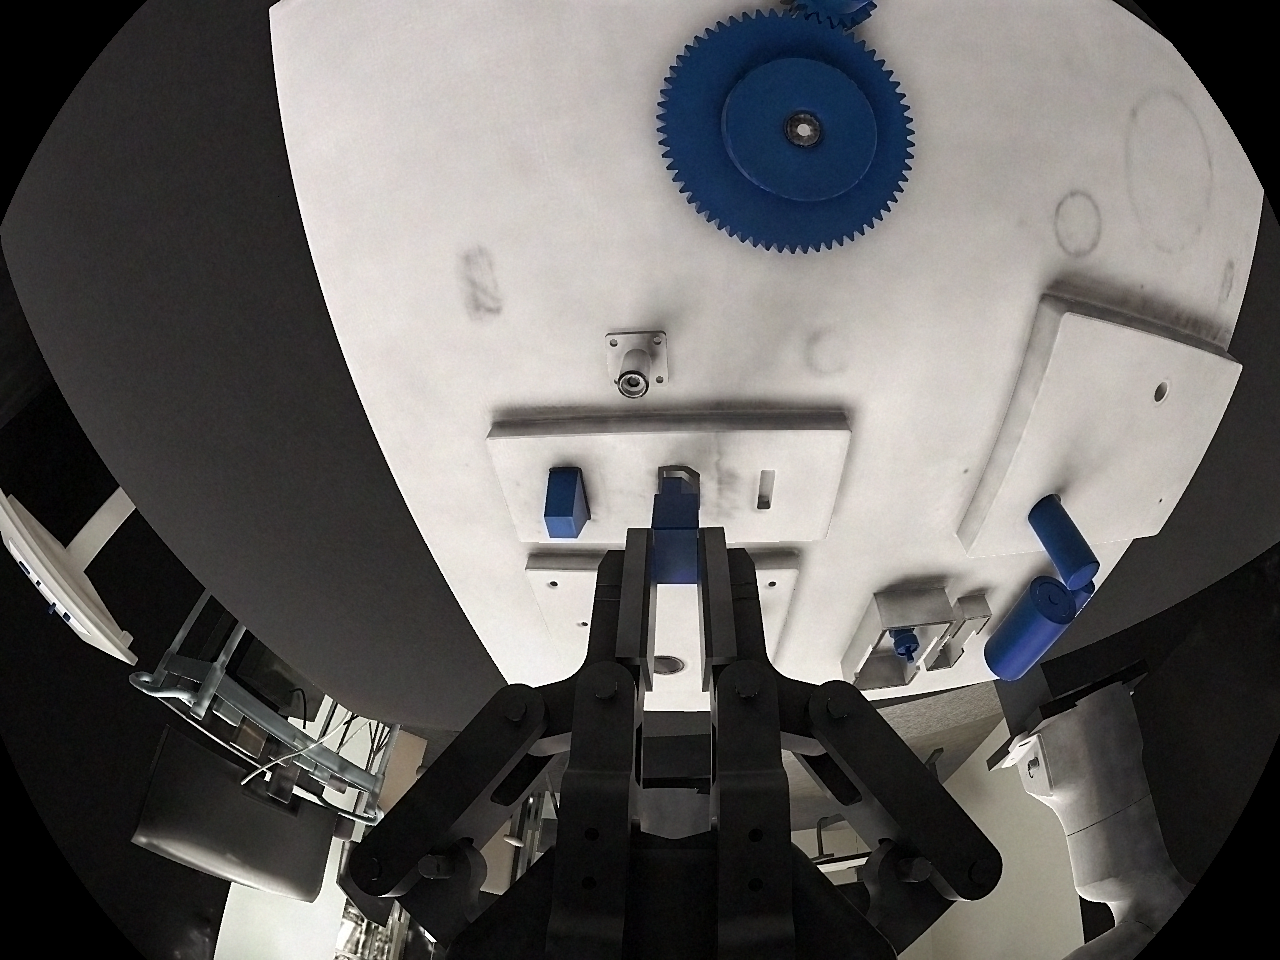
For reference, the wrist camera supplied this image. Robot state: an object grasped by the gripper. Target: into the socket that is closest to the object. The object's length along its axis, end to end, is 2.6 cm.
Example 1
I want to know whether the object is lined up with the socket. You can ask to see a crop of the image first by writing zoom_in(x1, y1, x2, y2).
zoom_in(600, 410, 780, 590)
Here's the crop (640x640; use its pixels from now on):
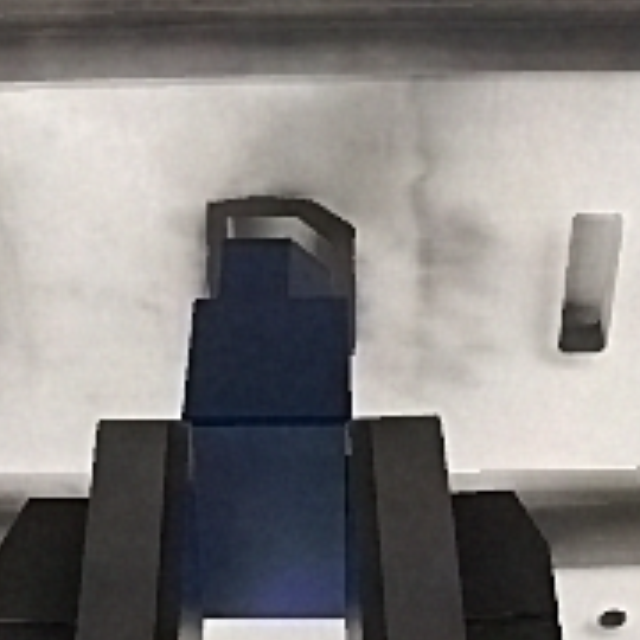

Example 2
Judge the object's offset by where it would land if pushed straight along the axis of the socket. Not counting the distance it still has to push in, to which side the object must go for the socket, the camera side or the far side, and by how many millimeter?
To the far side, 5.4 mm.

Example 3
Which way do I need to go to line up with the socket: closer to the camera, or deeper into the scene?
Deeper into the scene.

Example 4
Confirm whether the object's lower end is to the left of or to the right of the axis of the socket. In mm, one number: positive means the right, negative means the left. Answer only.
-0.3

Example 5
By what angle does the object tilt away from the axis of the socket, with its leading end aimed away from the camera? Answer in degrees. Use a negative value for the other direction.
5.1

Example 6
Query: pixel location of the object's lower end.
[278, 322]

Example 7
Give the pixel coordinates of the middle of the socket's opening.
[282, 294]

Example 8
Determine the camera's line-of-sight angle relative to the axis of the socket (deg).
40.9°

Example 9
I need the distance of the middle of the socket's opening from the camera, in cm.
15.7 cm

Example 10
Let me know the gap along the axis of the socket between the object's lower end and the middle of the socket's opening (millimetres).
9.9 mm

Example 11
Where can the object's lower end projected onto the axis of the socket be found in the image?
[281, 368]

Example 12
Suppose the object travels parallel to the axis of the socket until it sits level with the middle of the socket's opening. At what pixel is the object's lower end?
[279, 249]
